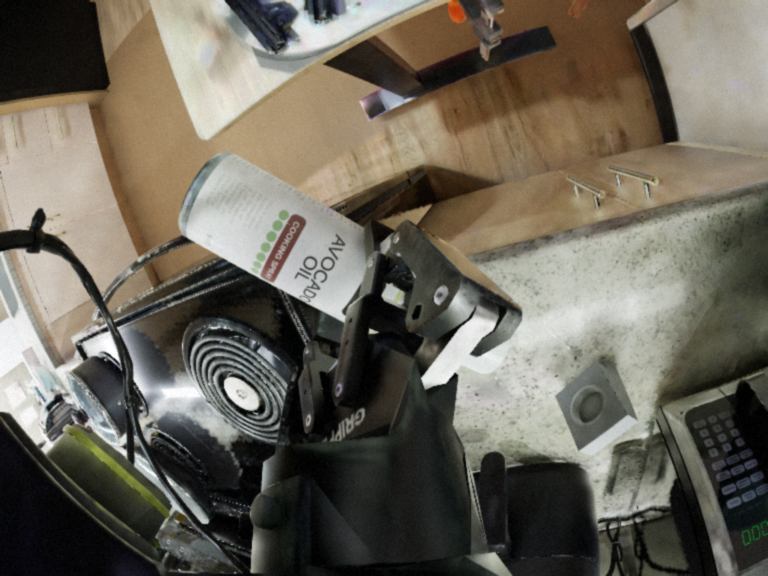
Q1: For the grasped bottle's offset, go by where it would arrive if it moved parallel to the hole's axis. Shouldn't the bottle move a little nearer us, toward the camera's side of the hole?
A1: No

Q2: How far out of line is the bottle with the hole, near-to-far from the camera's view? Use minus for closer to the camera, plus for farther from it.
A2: -14.8 mm
